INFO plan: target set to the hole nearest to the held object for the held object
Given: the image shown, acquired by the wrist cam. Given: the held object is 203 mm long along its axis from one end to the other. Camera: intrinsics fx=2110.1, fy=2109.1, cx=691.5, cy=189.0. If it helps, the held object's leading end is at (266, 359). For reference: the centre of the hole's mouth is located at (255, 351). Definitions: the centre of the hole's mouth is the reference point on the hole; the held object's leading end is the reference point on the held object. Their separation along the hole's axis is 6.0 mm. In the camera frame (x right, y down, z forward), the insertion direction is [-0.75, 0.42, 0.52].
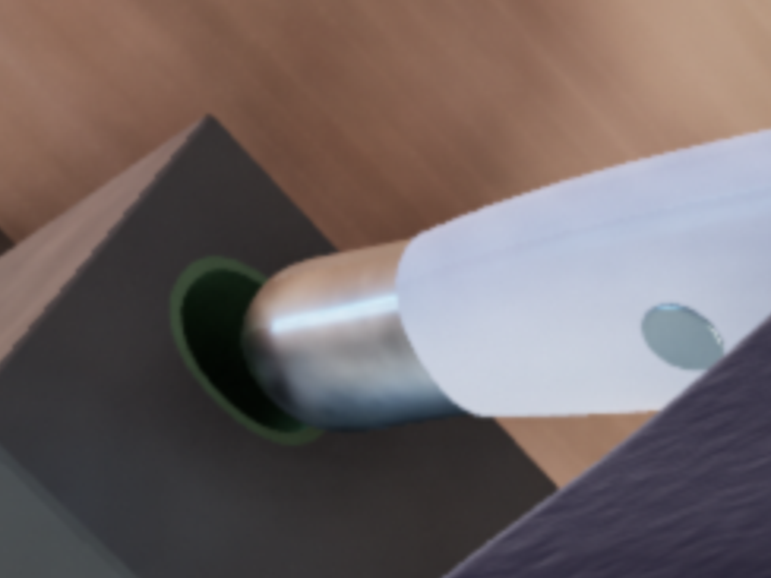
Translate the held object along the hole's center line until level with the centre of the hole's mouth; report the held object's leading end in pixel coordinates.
(211, 390)
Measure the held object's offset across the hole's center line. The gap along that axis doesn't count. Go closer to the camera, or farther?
Farther.
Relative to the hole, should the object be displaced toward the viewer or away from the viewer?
Away from the viewer
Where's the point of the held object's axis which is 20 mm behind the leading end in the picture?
(487, 315)
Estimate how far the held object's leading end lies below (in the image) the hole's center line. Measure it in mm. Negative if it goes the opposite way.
+0.8
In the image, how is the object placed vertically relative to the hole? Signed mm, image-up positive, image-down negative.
-0.8 mm
